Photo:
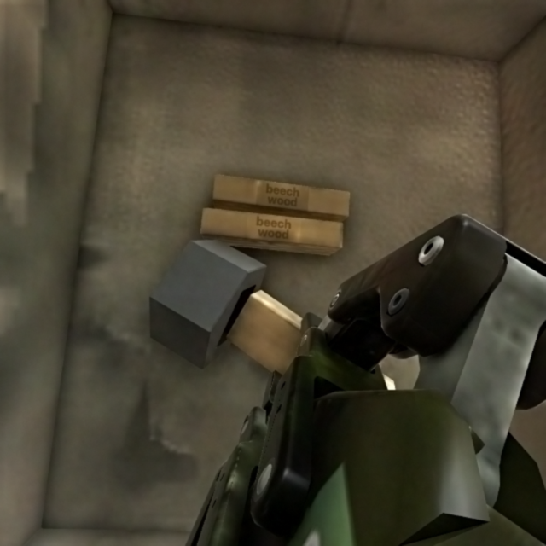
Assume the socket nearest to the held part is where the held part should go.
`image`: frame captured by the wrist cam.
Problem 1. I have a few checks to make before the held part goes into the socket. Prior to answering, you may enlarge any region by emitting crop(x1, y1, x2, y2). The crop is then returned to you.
crop(210, 270, 330, 390)
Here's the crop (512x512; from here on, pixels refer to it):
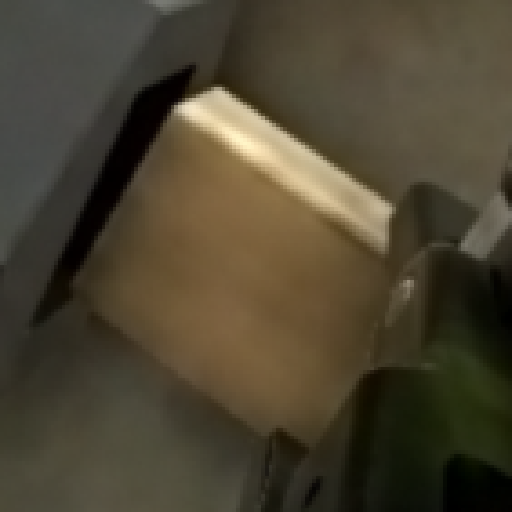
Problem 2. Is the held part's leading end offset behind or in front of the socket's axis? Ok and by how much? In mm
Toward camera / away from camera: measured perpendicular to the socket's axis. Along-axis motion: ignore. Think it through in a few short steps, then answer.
Leading end at (142, 184), socket at (114, 193)
Gap along the axis ≈ 2.2 mm
Pushed straight in, it lands at (126, 175)
Its miss has a component of 0.6 px away from the viewer
Scale that way ≈ 1.87 px/mm
Offset = 0.6 / 1.87 = 0.3 mm
So: 0.3 mm behind
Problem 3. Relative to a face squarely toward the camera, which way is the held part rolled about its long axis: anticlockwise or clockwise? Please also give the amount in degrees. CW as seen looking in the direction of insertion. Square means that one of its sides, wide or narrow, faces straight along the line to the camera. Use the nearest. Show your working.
Across its leading end, its midline runs from (90, 274) to (196, 92)
Square to the camera, that would run from (78, 279) to (205, 93)
So it's rolled about 21° anticlockwise
So: 21 degrees anticlockwise
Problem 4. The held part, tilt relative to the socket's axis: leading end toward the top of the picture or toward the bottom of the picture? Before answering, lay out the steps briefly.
Leading end at (142, 184)
20 mm back along its center line: (290, 285)
If it were straight, that would be at (297, 273)
The difference has a component of 14.3 px toward the bottom of the picture
At about 9.2 px/mm, that's 14.3 / 9.2 = 1.6 mm
Its tail end leans asin(1.6 / 20) = 5° that way, so its leading end points toward the top of the picture
So: up
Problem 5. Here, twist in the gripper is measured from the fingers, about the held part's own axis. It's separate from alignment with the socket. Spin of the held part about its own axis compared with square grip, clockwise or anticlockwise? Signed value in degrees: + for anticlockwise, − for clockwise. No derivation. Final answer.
2
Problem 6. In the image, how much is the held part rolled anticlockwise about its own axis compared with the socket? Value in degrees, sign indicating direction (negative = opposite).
-1
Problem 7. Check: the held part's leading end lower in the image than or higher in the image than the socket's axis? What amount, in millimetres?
2.4 mm higher
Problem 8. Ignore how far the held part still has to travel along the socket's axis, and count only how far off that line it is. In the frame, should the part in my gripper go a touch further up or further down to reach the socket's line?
down
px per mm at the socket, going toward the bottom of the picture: 9.0
